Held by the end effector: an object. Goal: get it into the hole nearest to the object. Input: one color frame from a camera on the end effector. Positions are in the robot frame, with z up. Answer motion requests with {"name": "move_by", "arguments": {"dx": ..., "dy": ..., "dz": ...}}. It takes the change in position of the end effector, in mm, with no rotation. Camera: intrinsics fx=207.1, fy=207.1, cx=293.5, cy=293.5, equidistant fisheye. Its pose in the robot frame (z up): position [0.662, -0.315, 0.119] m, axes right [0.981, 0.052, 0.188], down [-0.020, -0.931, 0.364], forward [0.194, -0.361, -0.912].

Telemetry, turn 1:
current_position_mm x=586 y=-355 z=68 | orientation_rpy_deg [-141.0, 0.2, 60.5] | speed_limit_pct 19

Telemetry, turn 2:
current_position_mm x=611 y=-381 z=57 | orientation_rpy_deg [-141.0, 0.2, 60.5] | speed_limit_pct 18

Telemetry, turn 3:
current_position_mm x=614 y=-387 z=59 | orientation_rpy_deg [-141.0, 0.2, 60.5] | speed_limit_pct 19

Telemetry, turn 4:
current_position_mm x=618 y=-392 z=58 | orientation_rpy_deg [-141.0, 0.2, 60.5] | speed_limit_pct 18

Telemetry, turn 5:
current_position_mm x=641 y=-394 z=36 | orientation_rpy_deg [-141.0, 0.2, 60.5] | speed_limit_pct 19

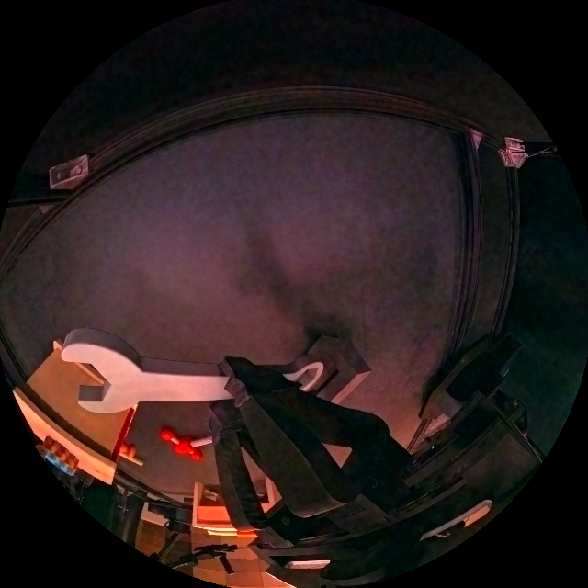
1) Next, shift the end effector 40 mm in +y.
{"name": "move_by", "arguments": {"dx": 0, "dy": 40, "dz": 0}}

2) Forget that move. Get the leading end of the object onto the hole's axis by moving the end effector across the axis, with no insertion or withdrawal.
{"name": "move_by", "arguments": {"dx": 0, "dy": -5, "dz": 6}}
